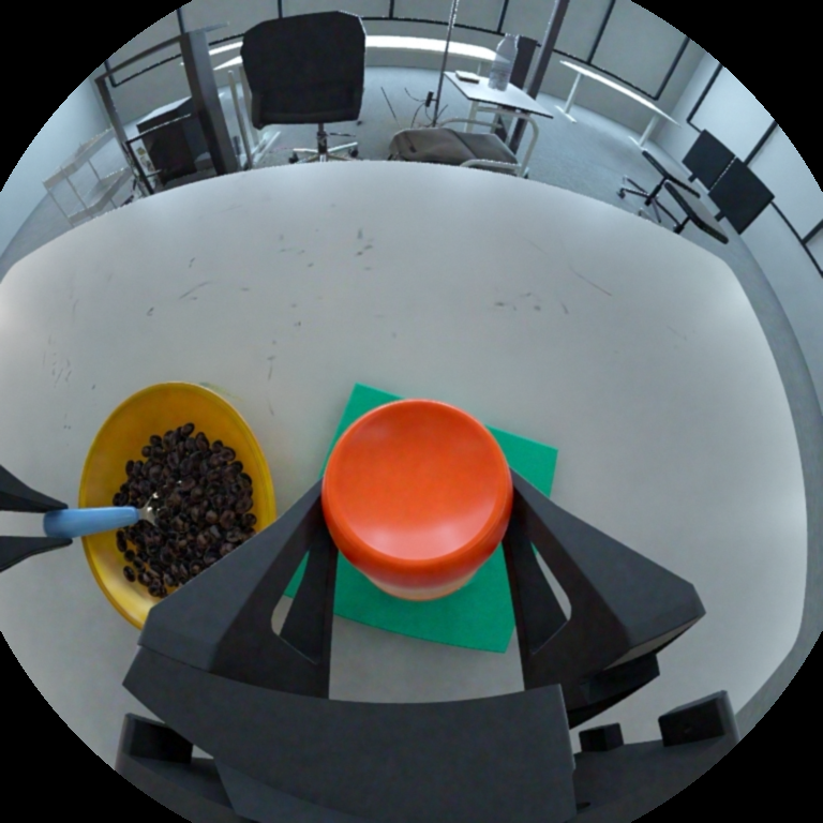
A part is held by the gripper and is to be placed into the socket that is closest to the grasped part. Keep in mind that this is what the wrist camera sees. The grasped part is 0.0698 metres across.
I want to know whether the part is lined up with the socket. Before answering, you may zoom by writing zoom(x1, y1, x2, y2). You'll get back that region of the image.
zoom(280, 390, 600, 710)
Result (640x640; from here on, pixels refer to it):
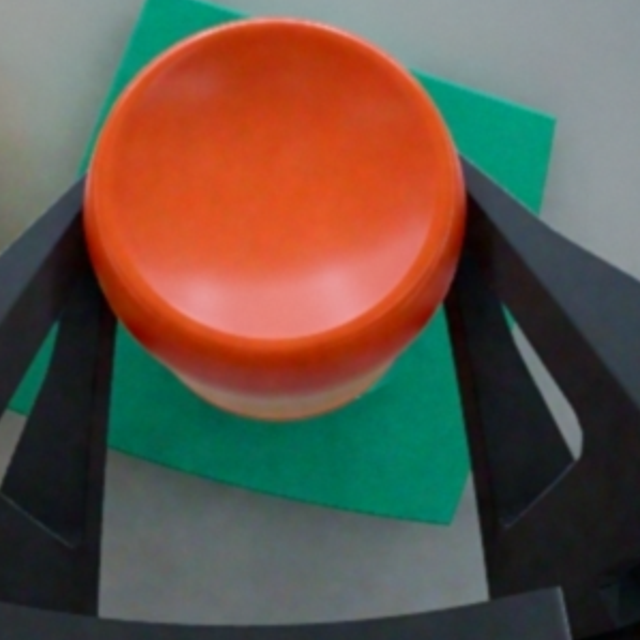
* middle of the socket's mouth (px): (321, 281)
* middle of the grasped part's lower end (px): (279, 285)
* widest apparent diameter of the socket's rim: 253 px
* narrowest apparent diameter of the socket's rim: 247 px
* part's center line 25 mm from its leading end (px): (278, 266)
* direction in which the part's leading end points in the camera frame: [0.03, 0.52, 0.85]
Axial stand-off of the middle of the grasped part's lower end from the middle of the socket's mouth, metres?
Hard to tell from nearly end-on: roughly 0.007 to 0.026 m. A side view would settle it.
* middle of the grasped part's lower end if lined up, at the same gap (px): (328, 282)
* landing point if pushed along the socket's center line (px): (275, 283)
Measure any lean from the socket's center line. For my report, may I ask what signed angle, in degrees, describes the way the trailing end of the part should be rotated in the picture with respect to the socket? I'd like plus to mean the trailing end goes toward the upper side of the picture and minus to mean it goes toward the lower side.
-12°
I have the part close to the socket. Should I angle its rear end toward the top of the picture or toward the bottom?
Bottom
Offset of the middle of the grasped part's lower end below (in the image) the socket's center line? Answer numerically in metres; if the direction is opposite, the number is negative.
0.000
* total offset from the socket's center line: 0.013 m
